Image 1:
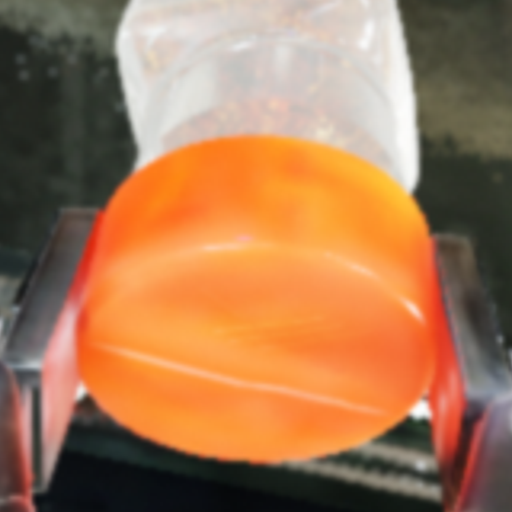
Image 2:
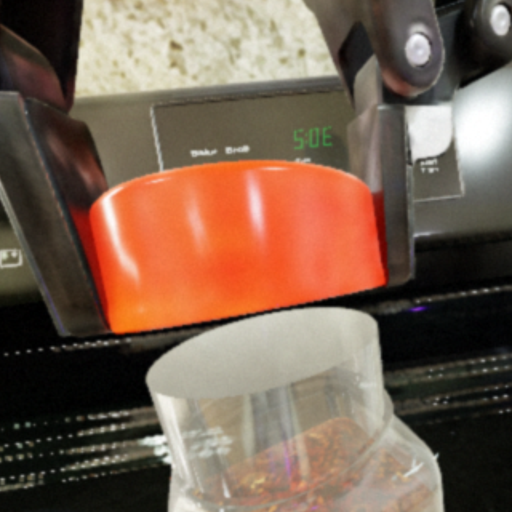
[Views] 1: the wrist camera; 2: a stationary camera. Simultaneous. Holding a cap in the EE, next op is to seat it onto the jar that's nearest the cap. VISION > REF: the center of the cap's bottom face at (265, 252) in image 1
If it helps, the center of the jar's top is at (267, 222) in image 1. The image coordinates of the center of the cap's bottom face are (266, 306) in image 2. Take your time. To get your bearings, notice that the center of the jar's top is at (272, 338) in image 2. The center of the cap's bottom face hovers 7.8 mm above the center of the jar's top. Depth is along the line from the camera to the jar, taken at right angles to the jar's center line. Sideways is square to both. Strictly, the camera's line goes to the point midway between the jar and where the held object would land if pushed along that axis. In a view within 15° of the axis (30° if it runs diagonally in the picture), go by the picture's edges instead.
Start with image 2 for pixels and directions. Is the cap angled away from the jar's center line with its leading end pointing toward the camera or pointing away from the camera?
toward
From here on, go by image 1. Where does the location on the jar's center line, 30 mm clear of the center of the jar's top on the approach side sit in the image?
(261, 352)
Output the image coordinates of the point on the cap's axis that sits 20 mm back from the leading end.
(256, 358)
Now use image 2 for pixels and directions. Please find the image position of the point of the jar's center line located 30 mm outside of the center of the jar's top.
(244, 206)
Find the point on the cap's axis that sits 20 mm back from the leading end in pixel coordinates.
(250, 218)
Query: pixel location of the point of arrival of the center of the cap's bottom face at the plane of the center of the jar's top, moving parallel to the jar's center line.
(273, 337)
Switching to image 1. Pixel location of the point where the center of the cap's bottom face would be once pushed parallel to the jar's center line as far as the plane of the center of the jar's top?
(266, 222)
